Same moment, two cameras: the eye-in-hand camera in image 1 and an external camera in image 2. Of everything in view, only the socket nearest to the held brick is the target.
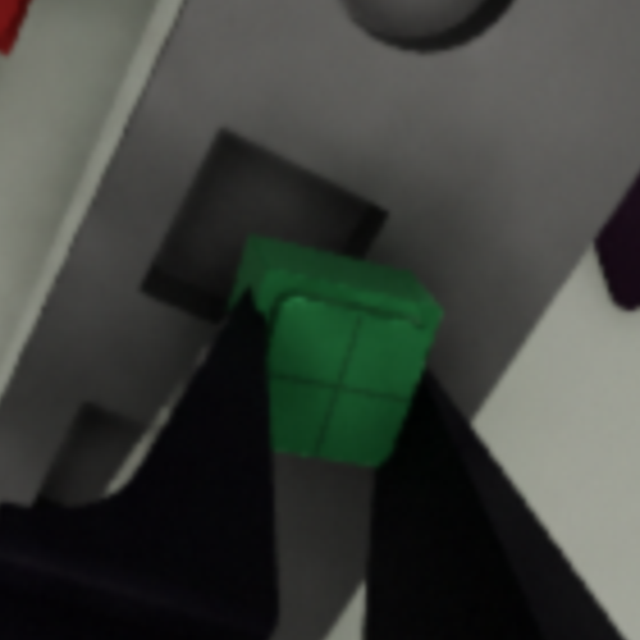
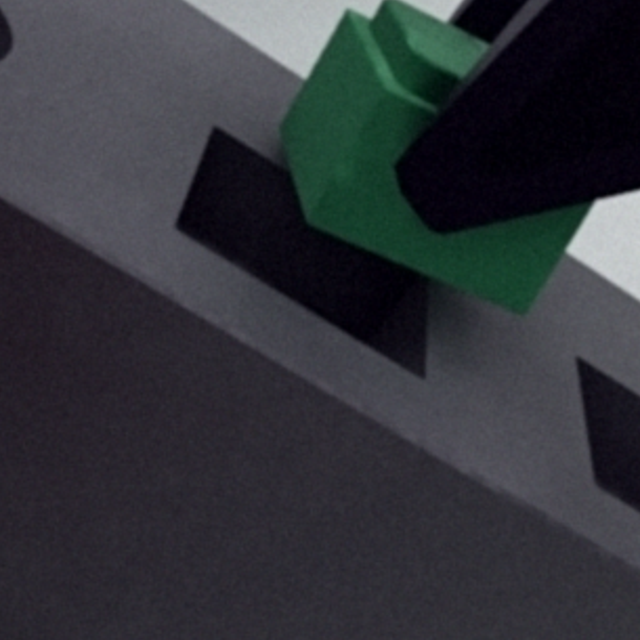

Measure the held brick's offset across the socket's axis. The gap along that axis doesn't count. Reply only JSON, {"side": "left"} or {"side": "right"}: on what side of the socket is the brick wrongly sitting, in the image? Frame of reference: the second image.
{"side": "right"}
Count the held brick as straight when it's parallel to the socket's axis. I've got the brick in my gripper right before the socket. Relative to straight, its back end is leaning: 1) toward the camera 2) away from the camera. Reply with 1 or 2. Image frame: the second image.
2
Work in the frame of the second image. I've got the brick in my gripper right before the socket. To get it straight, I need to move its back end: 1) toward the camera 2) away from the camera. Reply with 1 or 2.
1
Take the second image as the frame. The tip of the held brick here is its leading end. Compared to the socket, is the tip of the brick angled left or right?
Right.
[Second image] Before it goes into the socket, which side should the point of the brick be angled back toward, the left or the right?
It should be angled back toward the left.
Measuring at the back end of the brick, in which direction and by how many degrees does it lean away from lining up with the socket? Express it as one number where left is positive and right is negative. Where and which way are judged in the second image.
+6°
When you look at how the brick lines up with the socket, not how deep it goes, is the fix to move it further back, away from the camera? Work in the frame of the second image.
No
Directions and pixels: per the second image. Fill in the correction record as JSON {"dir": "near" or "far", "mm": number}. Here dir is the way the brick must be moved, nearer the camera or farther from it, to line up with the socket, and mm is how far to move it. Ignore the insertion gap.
{"dir": "near", "mm": 15}
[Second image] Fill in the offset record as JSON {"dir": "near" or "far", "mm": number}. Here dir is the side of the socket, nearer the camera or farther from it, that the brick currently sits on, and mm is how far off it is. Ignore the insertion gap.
{"dir": "far", "mm": 15}
